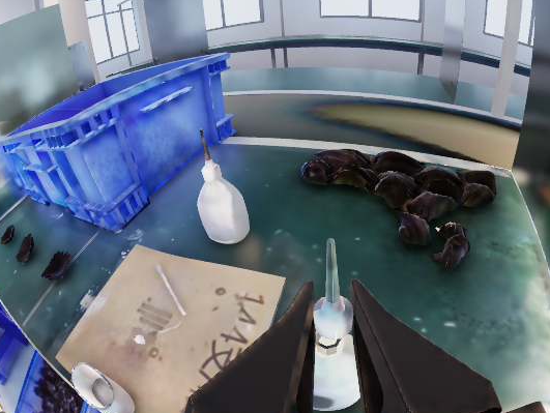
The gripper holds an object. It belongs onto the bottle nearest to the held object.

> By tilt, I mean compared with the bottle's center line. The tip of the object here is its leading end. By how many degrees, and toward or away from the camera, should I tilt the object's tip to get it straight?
2 degrees, away from the camera.

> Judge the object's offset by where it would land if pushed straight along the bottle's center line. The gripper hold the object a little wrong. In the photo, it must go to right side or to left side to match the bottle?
Left side

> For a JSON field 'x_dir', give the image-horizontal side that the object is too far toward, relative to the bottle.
right

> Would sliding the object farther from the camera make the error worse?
Yes

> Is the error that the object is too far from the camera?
Yes

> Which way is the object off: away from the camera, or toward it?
away
